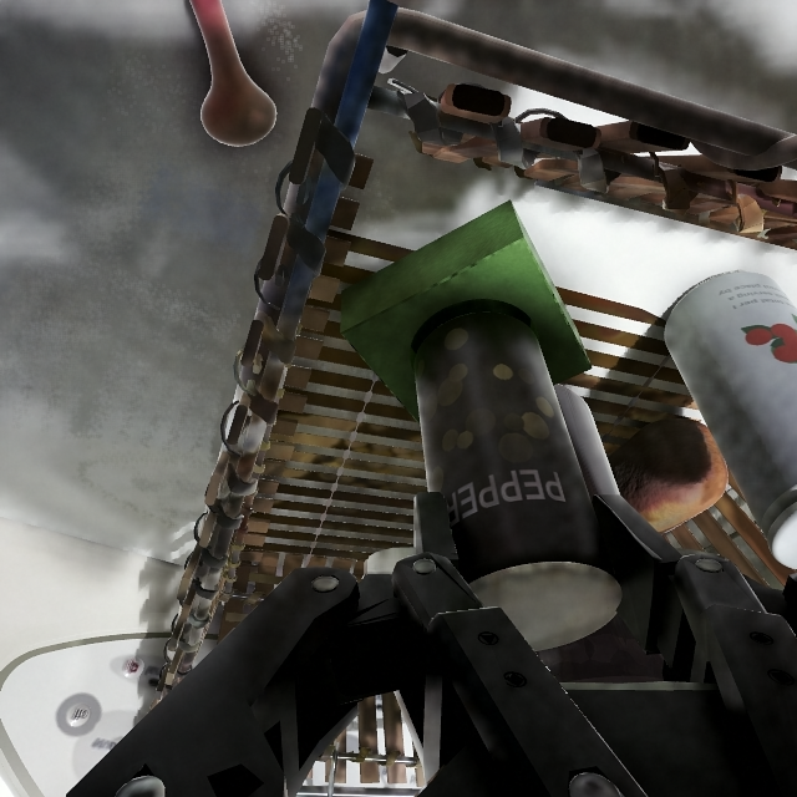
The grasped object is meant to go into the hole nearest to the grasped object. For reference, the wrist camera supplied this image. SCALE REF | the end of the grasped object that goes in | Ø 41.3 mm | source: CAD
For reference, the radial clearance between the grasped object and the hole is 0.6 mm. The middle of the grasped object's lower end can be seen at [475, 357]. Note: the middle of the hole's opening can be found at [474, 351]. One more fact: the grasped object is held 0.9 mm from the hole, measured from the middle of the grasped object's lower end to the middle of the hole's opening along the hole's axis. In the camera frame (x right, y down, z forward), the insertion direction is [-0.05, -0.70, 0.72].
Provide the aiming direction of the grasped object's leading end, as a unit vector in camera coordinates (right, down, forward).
[-0.07, -0.71, 0.71]
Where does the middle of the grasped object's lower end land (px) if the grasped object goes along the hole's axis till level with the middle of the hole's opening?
[475, 356]
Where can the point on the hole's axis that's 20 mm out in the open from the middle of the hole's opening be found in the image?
[482, 393]
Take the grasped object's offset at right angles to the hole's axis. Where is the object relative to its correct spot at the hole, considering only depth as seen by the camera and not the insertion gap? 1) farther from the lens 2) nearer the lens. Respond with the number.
1
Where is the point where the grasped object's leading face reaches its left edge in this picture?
[415, 371]
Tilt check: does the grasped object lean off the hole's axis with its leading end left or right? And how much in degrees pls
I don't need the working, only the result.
left, 1°
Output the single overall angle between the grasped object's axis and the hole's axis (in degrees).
1°
